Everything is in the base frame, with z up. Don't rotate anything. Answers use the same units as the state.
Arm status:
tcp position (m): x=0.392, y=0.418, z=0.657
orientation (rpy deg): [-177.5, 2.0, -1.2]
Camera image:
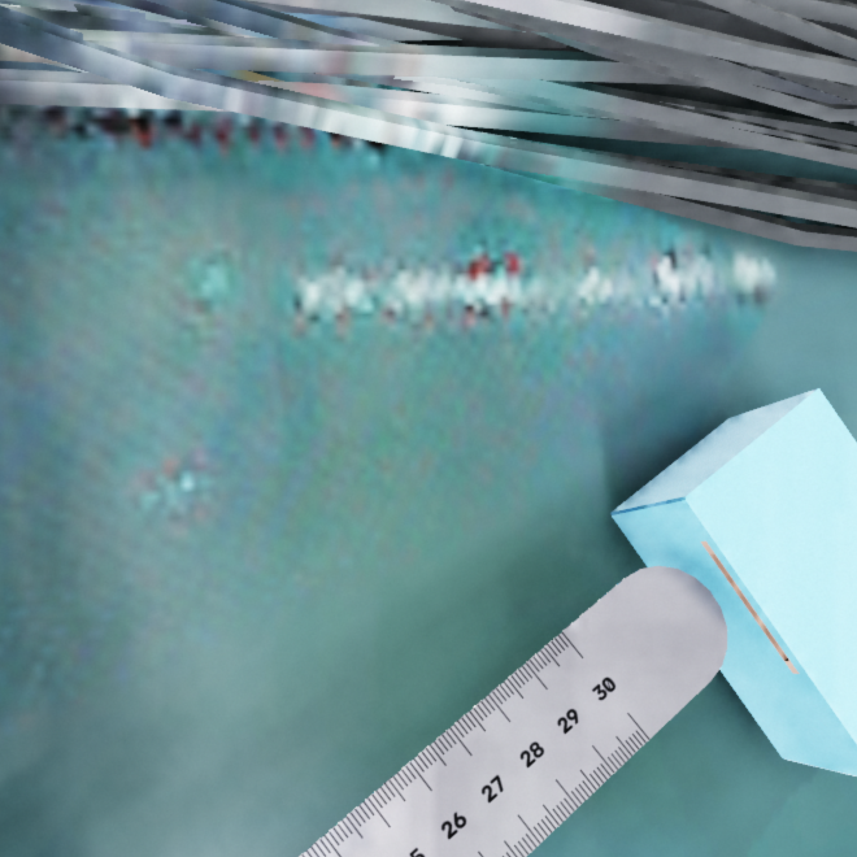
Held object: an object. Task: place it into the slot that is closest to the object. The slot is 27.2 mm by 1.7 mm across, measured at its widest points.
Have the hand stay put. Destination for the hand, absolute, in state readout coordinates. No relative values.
x=0.392, y=0.418, z=0.657
